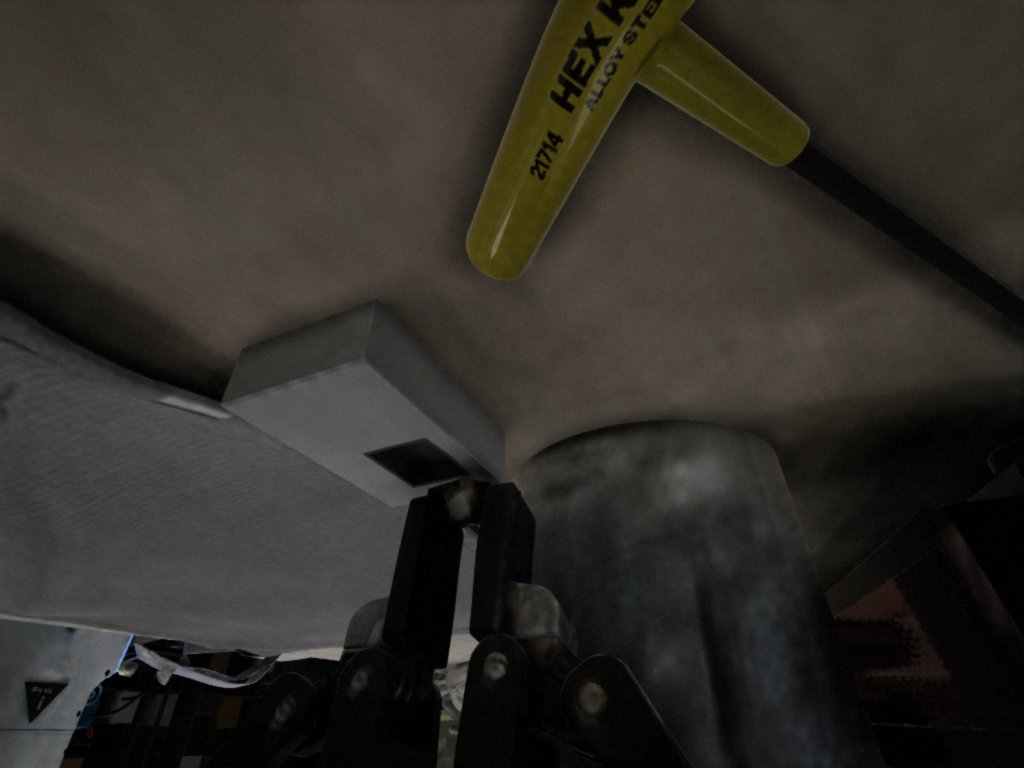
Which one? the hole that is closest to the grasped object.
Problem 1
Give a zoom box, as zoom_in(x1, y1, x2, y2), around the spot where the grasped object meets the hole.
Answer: zoom_in(330, 270, 710, 650)
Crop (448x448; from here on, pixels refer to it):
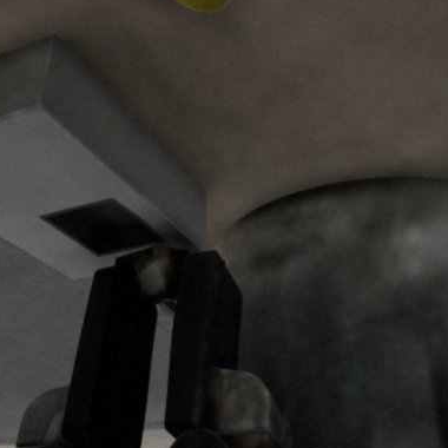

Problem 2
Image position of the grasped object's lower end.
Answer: (171,259)

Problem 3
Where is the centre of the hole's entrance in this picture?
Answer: (106,229)

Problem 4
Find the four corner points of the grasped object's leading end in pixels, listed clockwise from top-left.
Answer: (114,257), (160,242), (228,260), (181,272)

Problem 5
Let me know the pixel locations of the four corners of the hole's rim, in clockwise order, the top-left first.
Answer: (45,217), (114,200), (163,240), (98,254)

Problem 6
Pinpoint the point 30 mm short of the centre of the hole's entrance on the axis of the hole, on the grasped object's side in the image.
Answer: (92,359)

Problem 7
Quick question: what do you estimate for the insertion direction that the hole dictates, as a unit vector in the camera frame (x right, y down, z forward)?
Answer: [-0.01, -0.81, 0.59]

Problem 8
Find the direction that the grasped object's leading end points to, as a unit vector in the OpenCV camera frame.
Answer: [0.01, -0.89, 0.45]

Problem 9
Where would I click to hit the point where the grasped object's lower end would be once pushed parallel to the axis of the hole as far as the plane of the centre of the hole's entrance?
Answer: (172,236)

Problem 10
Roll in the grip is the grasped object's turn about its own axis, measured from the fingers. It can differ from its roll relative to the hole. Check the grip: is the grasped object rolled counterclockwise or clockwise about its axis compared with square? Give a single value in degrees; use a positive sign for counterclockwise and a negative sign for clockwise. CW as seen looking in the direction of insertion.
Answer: 27

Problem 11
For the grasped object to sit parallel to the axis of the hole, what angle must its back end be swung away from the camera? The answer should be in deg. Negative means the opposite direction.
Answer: -9

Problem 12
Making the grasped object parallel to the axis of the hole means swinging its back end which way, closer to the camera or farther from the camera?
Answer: Closer

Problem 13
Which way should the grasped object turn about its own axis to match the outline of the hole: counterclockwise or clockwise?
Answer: Clockwise
